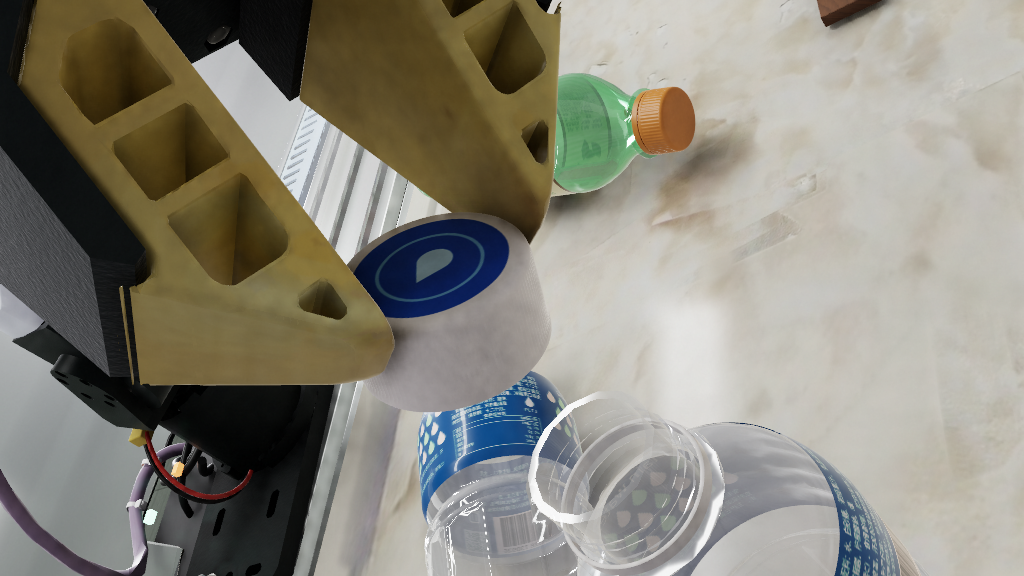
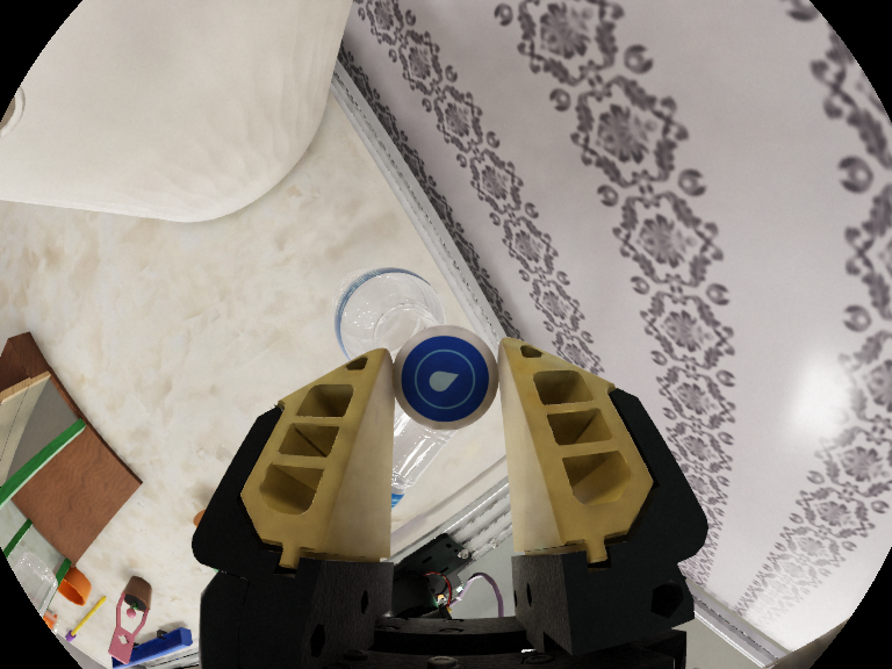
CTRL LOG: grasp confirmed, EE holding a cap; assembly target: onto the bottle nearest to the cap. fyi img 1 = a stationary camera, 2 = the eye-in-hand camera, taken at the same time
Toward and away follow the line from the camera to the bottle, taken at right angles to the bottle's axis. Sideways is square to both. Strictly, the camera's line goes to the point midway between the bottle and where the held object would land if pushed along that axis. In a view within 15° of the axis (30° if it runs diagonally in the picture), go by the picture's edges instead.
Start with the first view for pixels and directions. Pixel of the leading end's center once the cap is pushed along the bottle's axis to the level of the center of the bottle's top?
[581, 452]
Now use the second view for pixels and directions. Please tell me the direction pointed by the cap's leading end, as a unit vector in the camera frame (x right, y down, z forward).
[0.03, -0.01, 1.00]
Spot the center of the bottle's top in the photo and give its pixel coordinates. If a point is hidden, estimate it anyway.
[415, 343]
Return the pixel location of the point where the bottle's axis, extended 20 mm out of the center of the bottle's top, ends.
[429, 355]
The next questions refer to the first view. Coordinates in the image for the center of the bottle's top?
[588, 454]
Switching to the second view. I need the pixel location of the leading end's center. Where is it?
[446, 372]
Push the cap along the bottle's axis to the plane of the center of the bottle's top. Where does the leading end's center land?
[416, 347]
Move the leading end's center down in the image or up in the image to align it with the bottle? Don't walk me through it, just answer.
Up
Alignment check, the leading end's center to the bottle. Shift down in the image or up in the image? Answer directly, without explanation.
Up
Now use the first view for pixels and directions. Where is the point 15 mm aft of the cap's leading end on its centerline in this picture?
[429, 267]
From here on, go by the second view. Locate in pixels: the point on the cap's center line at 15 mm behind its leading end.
[444, 379]
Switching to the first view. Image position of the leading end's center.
[455, 343]
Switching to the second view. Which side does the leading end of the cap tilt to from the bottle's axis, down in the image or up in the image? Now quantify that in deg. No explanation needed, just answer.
Down, 10°
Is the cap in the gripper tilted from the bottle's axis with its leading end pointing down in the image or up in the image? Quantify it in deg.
Down, 10°
